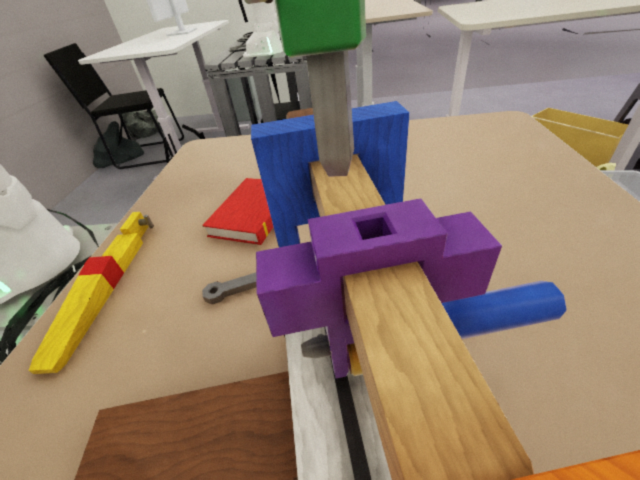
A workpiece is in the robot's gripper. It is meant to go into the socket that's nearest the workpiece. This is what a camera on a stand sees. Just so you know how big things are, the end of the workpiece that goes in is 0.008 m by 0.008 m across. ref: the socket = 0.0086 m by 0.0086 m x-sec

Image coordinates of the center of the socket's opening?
[373, 225]
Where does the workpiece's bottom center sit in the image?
[338, 173]
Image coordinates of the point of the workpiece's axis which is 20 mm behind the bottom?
[331, 91]
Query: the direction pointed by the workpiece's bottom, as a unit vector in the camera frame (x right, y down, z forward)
[0.12, 0.83, 0.55]
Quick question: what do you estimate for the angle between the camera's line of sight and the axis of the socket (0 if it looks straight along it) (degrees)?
52
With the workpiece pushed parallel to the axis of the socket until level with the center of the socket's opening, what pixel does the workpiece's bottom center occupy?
[342, 221]
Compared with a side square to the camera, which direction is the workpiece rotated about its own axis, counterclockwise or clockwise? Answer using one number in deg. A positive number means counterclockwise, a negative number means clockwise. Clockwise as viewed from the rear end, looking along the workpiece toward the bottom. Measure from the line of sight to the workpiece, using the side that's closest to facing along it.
-10
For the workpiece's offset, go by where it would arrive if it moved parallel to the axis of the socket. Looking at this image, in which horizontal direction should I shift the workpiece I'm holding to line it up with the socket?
To the right.
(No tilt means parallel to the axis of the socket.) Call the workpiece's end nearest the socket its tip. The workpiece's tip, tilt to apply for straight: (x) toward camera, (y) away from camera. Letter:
y
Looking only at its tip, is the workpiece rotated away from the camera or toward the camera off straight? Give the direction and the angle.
Toward the camera, 7°
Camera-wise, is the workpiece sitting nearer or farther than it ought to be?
farther
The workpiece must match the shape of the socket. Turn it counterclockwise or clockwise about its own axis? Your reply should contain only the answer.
Counterclockwise
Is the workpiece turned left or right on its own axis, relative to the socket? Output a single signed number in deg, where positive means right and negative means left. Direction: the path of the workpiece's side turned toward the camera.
-19
